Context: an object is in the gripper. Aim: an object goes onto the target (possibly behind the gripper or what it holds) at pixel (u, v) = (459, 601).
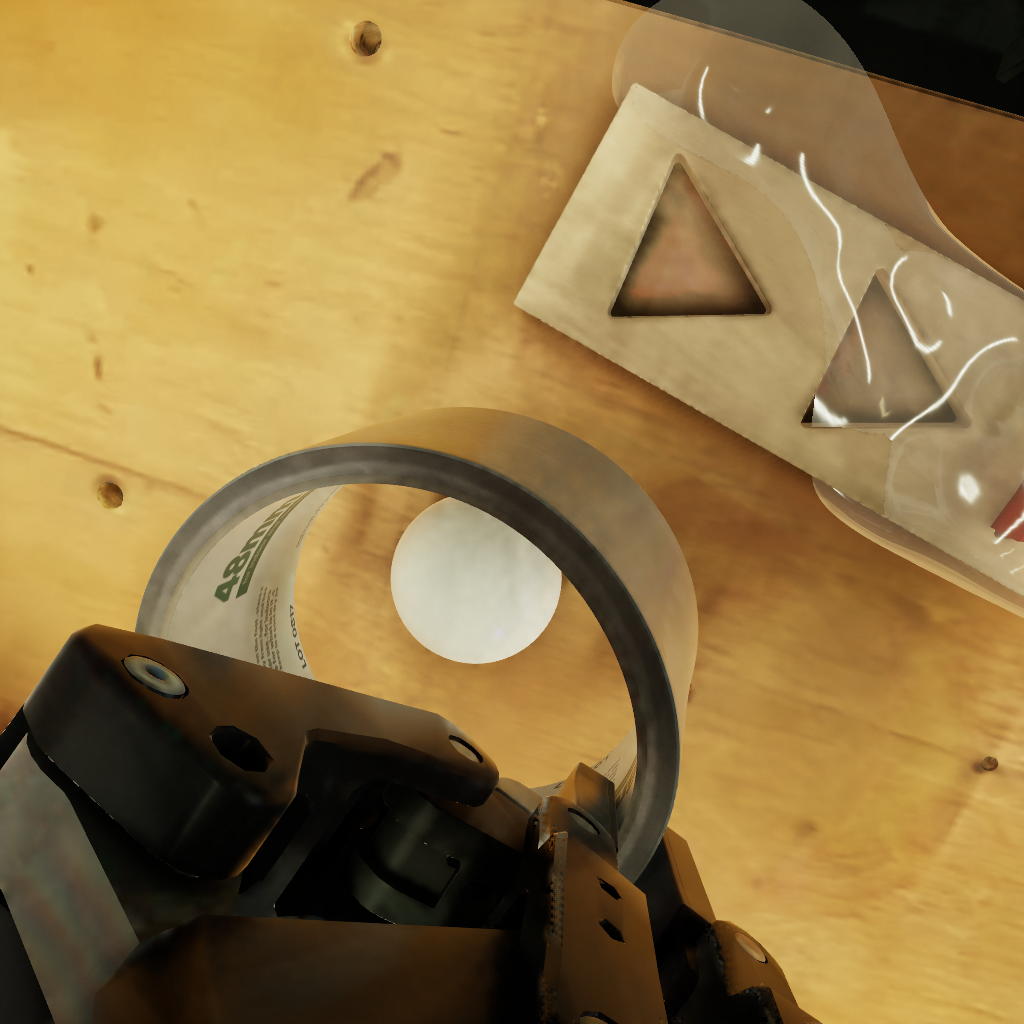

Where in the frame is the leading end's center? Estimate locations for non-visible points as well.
(470,617)
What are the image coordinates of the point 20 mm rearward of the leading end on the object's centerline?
(439,651)
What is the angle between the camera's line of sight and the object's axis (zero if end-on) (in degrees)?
25
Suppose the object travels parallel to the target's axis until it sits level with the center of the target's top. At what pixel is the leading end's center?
(477,607)
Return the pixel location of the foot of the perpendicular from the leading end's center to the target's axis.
(452,611)
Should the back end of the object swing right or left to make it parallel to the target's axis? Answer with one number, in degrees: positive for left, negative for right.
-6
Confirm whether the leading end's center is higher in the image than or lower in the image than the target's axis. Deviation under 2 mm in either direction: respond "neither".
neither
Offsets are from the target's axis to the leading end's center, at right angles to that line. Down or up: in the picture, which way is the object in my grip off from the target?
down
